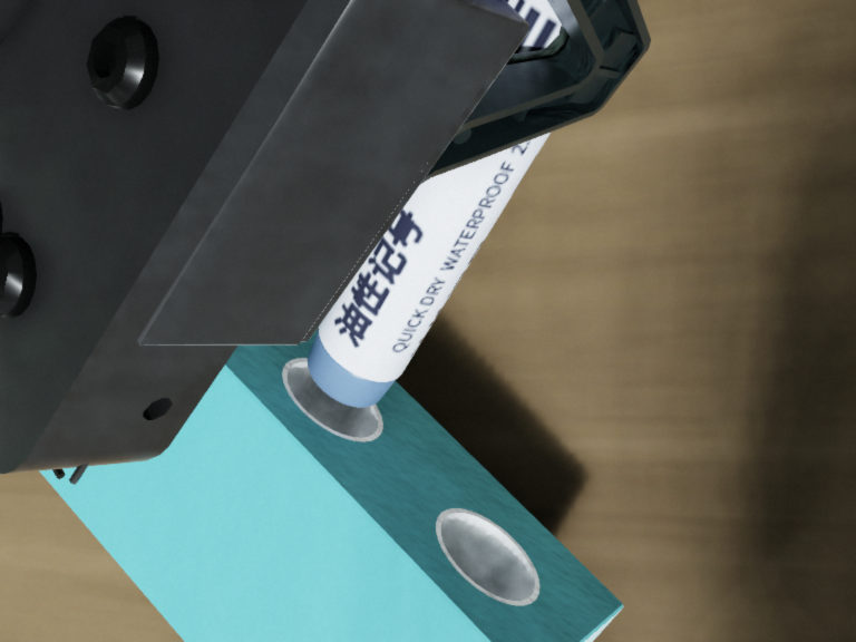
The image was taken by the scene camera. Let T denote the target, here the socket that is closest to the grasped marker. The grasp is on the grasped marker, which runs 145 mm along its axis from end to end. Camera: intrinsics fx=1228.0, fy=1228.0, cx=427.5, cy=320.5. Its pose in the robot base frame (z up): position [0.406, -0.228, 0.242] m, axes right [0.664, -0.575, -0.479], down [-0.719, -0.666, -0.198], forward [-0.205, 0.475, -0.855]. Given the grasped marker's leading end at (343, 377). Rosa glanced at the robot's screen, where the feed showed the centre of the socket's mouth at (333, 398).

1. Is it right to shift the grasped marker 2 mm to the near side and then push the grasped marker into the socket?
Not yet. Tilt the grasped marker's tail end 3° right and 9° to the far side, pivoting on its leading end. Then make that move, and guide it straight in.
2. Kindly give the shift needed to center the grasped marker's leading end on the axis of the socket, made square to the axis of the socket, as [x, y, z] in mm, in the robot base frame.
[-0.4, -1.6, 1.4]
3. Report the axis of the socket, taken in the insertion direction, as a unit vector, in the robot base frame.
[-0.96, 0.00, -0.27]
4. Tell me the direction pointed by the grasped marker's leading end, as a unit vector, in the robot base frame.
[-0.91, 0.04, -0.42]
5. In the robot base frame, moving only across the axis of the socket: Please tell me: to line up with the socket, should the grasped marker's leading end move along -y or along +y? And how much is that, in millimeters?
2 mm -y
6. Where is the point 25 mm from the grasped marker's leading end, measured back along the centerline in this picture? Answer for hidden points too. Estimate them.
(402, 274)
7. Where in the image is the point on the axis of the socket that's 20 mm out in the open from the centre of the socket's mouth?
(389, 314)
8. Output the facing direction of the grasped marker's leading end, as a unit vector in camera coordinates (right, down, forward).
[-0.42, 0.71, 0.56]
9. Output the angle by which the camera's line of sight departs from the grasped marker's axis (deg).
51
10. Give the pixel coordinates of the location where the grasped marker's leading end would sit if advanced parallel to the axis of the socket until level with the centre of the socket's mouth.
(334, 392)
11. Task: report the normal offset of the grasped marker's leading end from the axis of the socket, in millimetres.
2
